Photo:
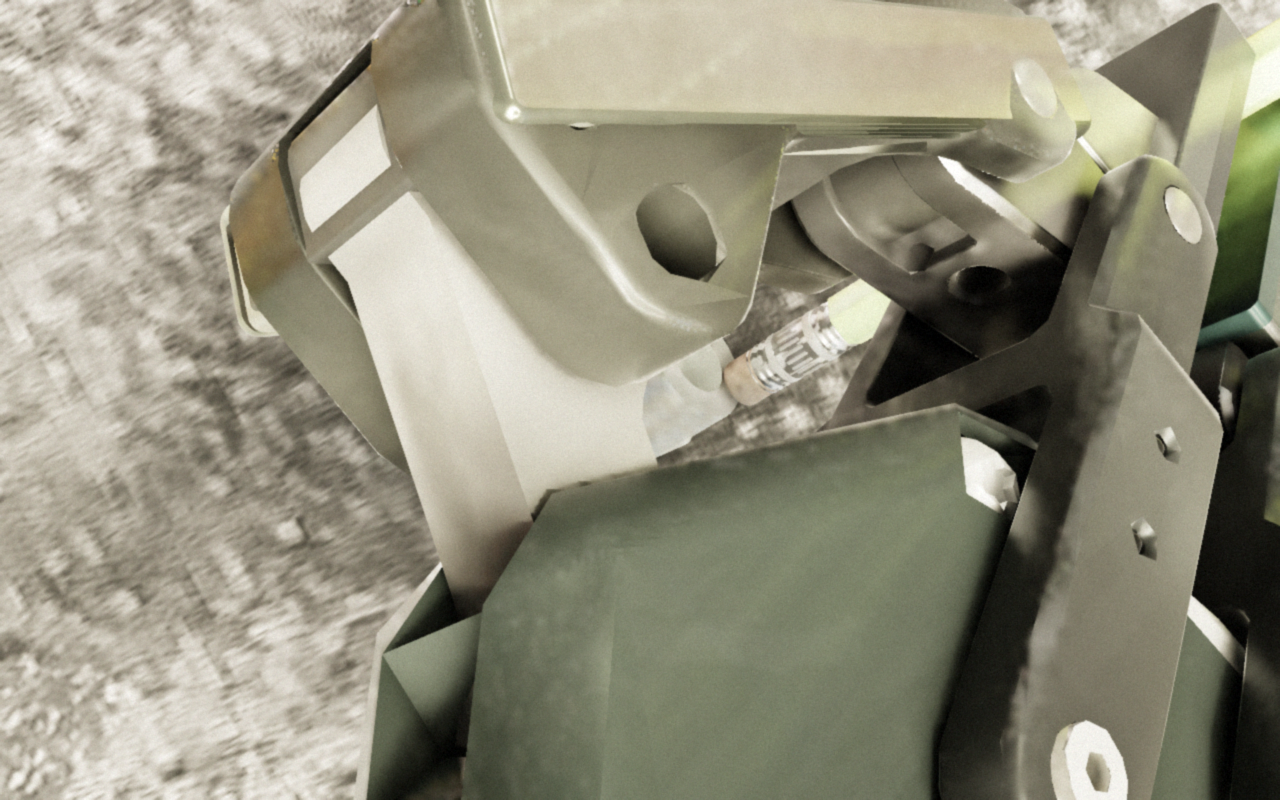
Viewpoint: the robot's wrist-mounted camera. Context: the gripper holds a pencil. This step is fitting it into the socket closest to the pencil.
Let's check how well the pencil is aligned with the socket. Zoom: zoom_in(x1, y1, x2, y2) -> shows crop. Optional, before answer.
zoom_in(590, 180, 910, 500)
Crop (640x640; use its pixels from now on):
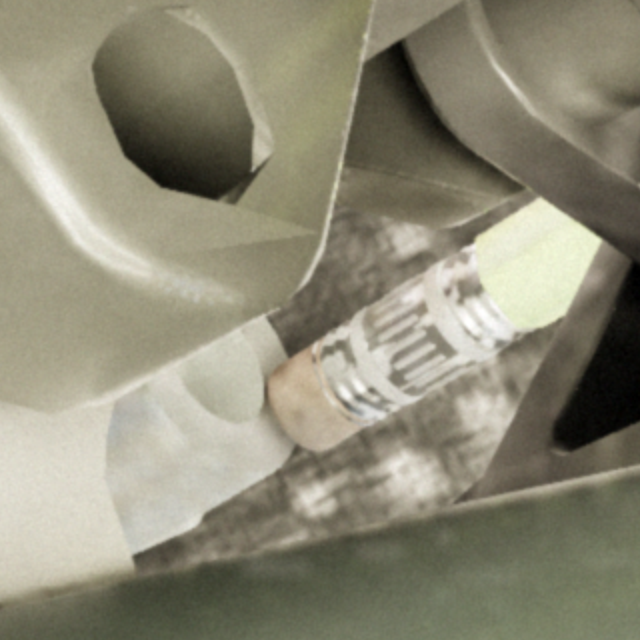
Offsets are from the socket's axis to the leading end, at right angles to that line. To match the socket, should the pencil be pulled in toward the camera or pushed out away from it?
Pulled in
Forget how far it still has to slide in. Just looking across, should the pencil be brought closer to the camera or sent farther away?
closer
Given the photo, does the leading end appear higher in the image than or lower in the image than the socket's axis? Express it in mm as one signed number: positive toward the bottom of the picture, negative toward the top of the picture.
6.0
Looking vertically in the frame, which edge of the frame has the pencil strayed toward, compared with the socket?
The bottom edge
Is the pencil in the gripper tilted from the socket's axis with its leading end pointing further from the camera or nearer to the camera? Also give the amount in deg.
Nearer, 1°
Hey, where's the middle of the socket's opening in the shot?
(215, 360)
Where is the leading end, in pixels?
(297, 410)
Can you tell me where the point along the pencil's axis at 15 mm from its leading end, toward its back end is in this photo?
(459, 312)
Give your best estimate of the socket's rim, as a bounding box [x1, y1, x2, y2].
[164, 298, 264, 423]
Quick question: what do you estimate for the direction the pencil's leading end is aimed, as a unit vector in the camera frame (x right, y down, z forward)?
[-0.69, 0.43, 0.58]
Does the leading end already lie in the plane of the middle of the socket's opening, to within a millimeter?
Yes
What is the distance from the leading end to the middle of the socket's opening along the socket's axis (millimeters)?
0.5 mm
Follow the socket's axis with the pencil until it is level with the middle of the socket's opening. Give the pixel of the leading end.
(292, 413)
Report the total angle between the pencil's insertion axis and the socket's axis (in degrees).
1°
